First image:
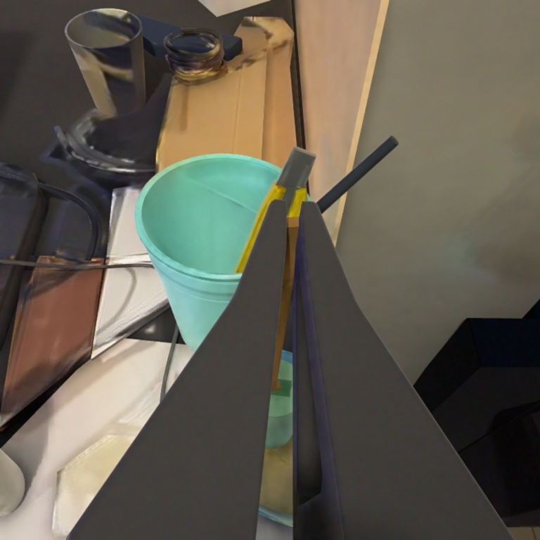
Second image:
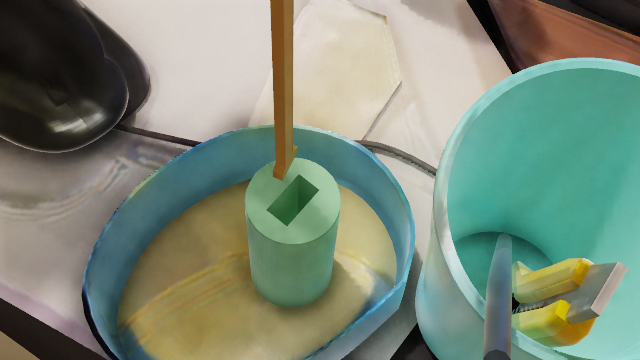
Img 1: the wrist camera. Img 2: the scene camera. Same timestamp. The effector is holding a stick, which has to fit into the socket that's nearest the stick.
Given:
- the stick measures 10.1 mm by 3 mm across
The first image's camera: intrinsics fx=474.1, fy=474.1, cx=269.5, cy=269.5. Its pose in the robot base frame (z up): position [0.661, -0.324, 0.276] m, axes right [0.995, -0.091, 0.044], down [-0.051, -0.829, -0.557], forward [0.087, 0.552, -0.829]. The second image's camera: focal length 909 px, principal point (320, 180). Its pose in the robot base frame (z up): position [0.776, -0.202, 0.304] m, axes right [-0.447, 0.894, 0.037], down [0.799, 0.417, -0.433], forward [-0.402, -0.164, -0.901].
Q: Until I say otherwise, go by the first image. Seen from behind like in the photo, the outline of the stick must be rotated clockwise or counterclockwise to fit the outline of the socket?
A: clockwise
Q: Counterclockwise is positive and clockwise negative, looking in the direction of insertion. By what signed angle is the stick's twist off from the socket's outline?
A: +15°
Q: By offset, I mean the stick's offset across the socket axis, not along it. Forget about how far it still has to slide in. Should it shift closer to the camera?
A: No
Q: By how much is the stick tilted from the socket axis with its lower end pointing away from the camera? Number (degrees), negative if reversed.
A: +1
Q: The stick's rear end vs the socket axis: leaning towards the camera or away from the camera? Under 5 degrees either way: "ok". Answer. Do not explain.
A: ok
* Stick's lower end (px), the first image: (268, 388)
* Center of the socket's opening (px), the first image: (275, 386)
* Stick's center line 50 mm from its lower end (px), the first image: (274, 338)
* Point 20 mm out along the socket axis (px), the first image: (277, 370)
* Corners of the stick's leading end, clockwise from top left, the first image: (256, 386), (279, 383), (280, 390), (257, 393)
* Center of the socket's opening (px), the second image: (292, 199)
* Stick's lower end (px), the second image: (285, 164)
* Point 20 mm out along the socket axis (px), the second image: (293, 168)
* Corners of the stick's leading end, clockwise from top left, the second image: (287, 148), (297, 152), (282, 181), (272, 177)
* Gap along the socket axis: 11.4 mm
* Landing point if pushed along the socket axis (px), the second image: (285, 182)
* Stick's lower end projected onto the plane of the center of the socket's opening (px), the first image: (267, 397)
